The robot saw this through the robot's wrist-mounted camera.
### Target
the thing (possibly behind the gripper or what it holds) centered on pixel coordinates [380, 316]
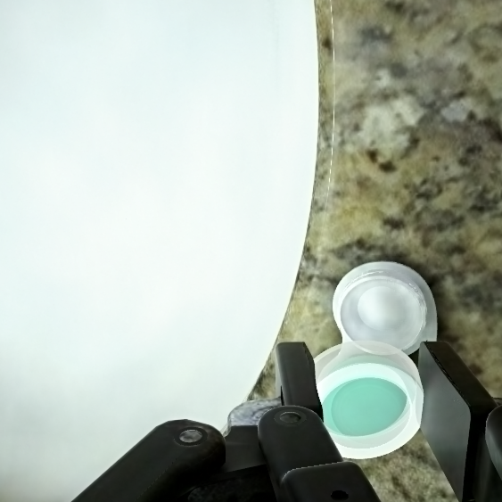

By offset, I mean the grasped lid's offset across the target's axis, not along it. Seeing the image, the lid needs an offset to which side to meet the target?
The right
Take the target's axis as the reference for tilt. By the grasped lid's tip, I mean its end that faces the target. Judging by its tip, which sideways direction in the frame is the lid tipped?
Left
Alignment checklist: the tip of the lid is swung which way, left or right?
left
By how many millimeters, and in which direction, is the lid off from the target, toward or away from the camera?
3 mm away from the camera
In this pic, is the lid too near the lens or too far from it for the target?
Too far
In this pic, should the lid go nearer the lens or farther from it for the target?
Nearer
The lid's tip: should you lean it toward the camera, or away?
away
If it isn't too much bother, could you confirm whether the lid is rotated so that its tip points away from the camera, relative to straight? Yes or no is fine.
No
